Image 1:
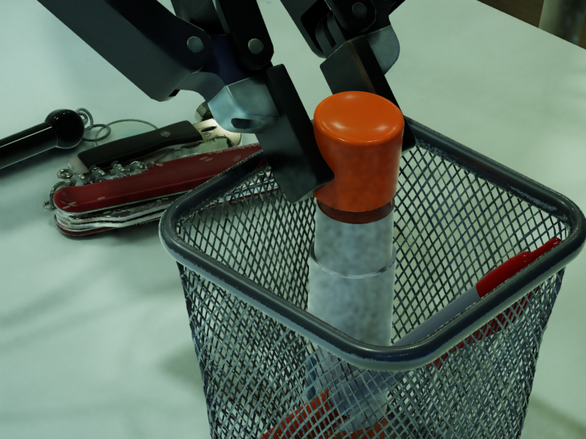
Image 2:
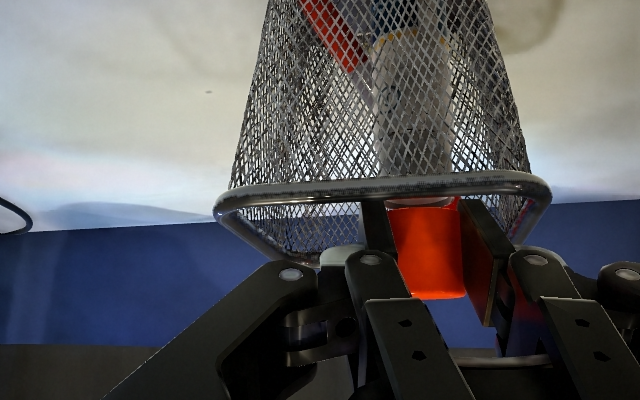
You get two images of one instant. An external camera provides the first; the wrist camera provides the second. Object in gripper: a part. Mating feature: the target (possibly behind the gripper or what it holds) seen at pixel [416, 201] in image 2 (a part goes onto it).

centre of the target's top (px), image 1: [355, 200]
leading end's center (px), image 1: [352, 183]
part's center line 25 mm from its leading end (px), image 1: [359, 116]
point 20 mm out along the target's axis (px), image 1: [358, 145]
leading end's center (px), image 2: [417, 216]
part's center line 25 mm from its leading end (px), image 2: [420, 296]
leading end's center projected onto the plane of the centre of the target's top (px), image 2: [416, 199]
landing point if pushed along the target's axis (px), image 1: [351, 198]
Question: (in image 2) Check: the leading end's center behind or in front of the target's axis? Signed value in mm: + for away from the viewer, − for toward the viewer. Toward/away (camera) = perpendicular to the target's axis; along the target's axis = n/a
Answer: -1.7
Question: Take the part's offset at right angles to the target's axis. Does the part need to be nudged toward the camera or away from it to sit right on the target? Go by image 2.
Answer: Away from it
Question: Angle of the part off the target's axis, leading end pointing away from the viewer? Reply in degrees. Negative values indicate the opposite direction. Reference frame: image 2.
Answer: -4
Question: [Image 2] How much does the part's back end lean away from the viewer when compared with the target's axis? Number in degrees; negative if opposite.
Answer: 4
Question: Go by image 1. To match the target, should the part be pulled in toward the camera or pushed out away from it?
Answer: Pulled in
